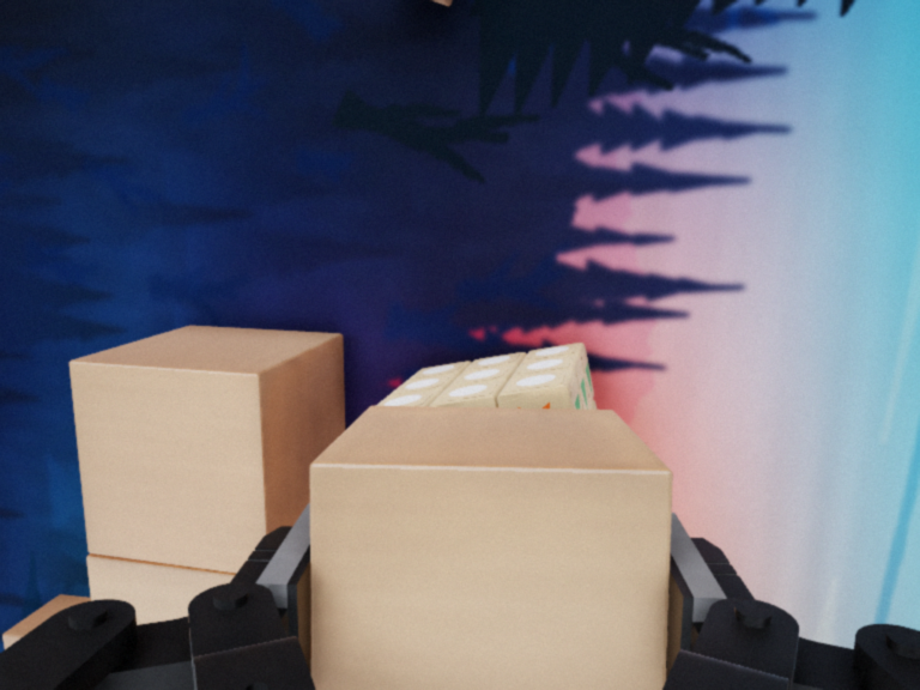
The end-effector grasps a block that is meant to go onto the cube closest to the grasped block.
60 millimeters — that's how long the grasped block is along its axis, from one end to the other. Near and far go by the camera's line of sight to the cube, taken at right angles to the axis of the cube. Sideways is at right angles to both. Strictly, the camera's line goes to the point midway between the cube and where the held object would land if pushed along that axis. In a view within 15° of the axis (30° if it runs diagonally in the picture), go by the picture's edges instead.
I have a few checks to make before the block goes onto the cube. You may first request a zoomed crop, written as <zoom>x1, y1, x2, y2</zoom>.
<zoom>200, 220, 670, 690</zoom>
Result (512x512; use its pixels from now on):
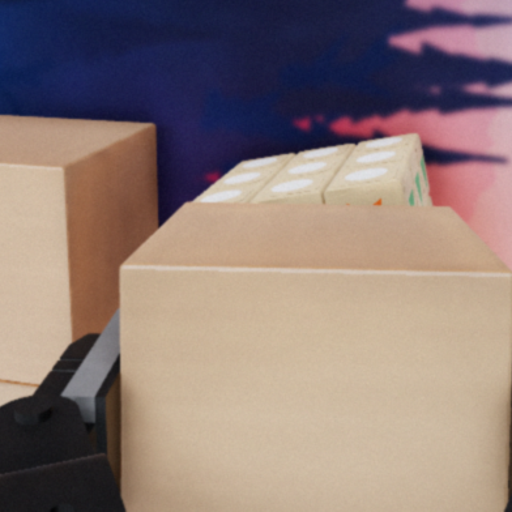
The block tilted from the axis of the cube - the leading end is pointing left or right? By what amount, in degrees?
left, 7°
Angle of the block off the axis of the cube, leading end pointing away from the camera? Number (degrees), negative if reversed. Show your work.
Leading end at (315, 334)
50 mm back along its center line: (313, 432)
If it were straight, that would be at (257, 462)
The difference has a component of 48.9 px closer to the camera
At about 5.22 px/mm, that's 48.9 / 5.22 = 9.4 mm
Its rear end leans asin(9.4 / 50) = 11° that way, so its leading end points farther from the camera
So: +11
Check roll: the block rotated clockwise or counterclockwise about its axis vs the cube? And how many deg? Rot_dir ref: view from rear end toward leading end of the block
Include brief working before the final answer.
Across its leading end, its midline runs from (184, 331) to (448, 337)
Matched to the cube, that would run from (187, 358) to (446, 310)
So it's rolled about 12° clockwise
So: clockwise, 12°
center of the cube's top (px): (307, 308)
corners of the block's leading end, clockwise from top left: (184, 201), (452, 205), (445, 466), (184, 457)
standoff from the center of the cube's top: 10.8 mm
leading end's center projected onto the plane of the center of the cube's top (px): (324, 314)
